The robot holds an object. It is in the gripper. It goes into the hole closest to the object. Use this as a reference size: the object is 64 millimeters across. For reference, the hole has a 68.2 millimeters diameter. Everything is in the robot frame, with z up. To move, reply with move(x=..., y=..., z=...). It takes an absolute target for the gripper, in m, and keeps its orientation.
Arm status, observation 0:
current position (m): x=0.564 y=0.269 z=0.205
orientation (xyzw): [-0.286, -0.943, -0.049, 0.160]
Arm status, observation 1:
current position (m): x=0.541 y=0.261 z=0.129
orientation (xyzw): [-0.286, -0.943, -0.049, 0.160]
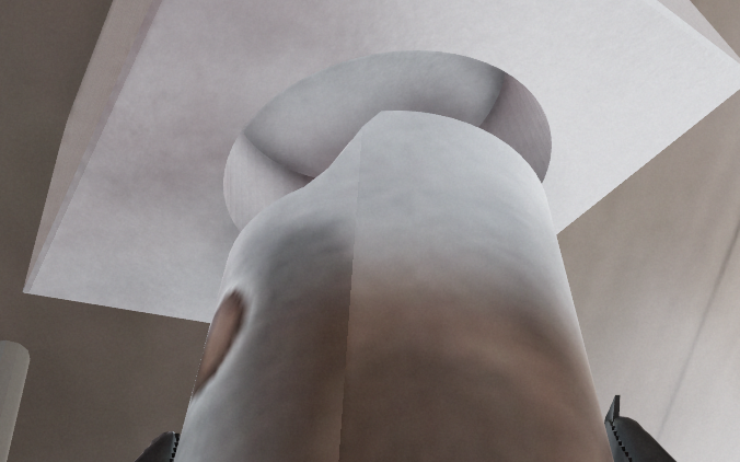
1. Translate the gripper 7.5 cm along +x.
move(x=0.616, y=0.261, z=0.129)

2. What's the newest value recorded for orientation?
[-0.286, -0.943, -0.049, 0.160]

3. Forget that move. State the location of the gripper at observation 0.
x=0.564 y=0.269 z=0.205
